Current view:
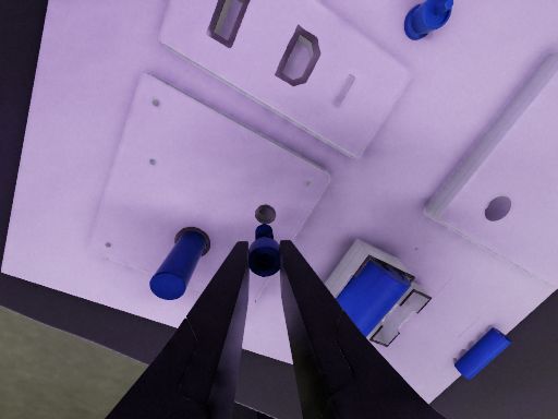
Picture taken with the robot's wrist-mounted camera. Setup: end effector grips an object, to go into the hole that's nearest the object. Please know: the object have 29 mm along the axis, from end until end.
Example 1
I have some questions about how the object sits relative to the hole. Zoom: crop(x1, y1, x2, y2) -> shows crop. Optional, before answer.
crop(220, 170, 330, 280)
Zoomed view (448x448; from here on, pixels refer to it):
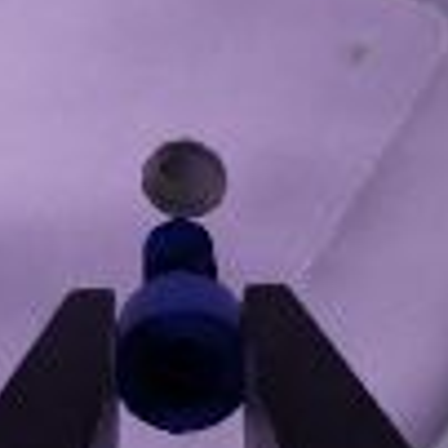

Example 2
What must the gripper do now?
Swing the object's back end 3 degrees away from the camera, pivoting on its leading end. Shift the object 1.0 mm right and 3.7 mm away from the camera. Then slide it straight in.

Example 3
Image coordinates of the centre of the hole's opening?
[184, 180]

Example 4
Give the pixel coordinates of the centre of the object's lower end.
[178, 248]

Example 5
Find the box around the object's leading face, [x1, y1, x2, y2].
[143, 216, 213, 280]

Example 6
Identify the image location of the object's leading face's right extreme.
[214, 247]

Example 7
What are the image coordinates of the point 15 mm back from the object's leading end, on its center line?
[179, 306]

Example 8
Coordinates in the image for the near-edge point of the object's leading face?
[178, 215]

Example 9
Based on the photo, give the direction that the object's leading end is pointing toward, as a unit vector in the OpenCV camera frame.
[-0.06, -0.31, 0.95]

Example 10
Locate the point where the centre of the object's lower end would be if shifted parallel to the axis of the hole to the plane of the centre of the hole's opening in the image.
[177, 157]

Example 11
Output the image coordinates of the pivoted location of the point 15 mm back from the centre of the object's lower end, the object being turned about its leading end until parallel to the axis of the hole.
[179, 313]
